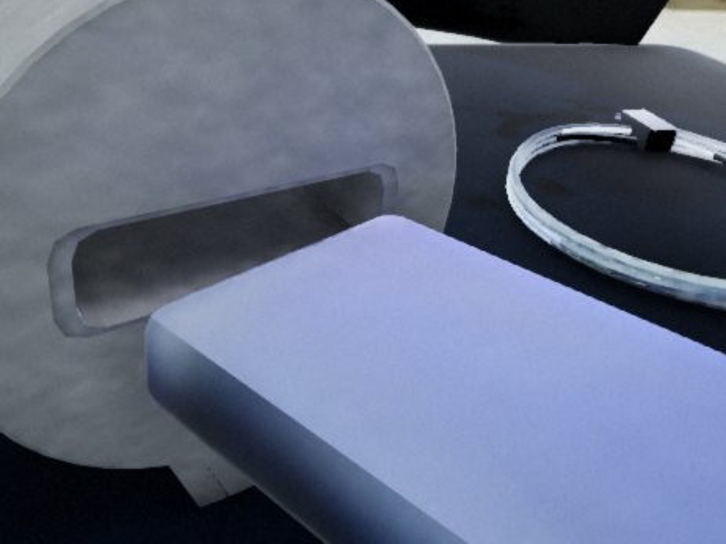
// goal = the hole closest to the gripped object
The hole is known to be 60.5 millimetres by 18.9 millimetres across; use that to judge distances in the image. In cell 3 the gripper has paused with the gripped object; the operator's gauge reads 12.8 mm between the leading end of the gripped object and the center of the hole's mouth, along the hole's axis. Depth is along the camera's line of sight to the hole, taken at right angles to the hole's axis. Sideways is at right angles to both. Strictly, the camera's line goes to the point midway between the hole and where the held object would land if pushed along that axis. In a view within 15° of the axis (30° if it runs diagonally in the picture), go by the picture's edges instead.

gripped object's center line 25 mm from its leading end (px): (398, 352)
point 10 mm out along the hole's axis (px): (273, 270)
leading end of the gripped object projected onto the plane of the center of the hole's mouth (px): (248, 250)
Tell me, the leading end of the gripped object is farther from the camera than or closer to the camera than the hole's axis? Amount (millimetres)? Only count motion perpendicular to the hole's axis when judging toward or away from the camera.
1.4 mm farther
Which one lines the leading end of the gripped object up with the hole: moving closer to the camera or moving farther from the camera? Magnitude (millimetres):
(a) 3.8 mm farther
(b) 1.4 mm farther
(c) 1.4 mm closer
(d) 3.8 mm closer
c
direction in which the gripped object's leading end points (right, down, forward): [-0.76, -0.30, 0.57]
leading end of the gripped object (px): (281, 286)
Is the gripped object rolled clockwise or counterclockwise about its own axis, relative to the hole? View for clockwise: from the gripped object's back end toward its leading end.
clockwise
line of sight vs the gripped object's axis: 53°
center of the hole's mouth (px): (247, 243)
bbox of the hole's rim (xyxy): [68, 167, 386, 335]
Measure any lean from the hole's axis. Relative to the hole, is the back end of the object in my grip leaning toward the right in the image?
Yes
